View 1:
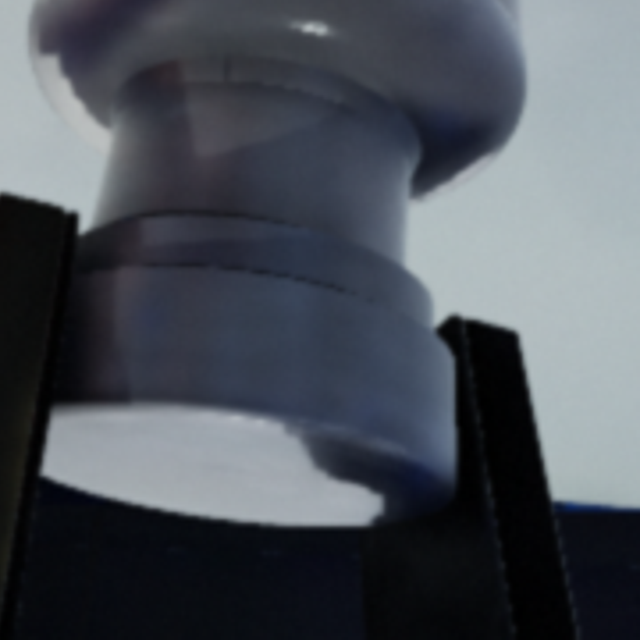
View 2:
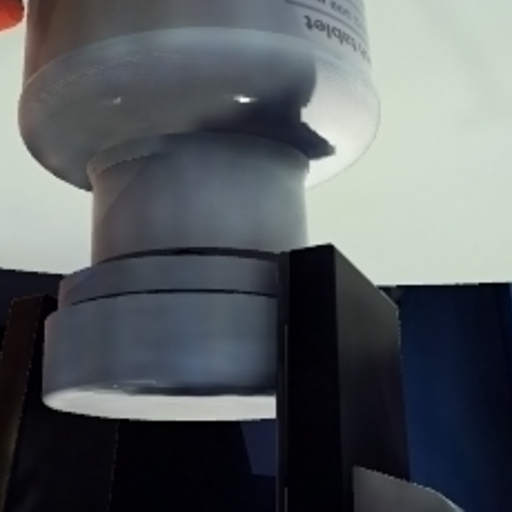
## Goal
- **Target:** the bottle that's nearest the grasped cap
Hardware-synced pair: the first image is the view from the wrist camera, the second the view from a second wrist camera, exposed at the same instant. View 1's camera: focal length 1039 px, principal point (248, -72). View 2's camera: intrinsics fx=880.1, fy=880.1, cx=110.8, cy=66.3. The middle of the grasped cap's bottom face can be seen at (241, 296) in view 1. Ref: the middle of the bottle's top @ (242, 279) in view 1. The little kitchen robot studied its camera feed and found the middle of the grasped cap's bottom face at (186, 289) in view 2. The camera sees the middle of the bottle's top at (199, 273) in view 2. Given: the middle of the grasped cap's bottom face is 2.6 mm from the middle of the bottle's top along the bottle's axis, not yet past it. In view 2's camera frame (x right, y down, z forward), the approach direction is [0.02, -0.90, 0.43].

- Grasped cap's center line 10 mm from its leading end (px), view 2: (188, 362)
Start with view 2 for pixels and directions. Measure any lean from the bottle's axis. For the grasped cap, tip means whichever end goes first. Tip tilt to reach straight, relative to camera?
2° toward the camera.
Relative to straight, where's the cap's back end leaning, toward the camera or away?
It's leaning toward the camera.
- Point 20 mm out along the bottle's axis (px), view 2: (203, 421)
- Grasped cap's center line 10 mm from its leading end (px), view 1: (229, 407)
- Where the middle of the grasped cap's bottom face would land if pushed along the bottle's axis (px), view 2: (186, 271)
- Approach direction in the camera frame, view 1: [0.14, -0.78, 0.62]
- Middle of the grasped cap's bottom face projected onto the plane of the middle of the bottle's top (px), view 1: (245, 270)
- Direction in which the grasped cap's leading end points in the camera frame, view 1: [0.11, -0.77, 0.63]
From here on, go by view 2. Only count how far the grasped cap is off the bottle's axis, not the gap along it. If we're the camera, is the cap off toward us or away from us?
toward us
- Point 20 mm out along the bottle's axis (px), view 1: (209, 504)
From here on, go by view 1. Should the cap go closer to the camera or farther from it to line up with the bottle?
Farther
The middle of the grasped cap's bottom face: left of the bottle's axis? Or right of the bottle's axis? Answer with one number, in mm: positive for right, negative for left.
0.2
